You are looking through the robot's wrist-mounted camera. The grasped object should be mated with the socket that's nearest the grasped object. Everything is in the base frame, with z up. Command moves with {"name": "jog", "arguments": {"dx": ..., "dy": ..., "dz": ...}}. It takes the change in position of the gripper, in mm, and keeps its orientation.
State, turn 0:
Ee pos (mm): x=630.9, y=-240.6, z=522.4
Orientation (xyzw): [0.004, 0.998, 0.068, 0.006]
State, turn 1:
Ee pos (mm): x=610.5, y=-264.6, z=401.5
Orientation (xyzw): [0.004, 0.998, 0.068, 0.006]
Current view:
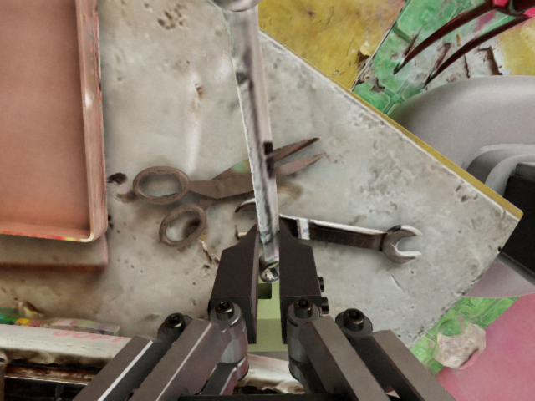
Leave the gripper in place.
{"name": "jog", "arguments": {"dx": 0.0, "dy": 0.0, "dz": 0.0}}

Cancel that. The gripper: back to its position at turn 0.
{"name": "jog", "arguments": {"dx": 20.4, "dy": 24.0, "dz": 120.9}}
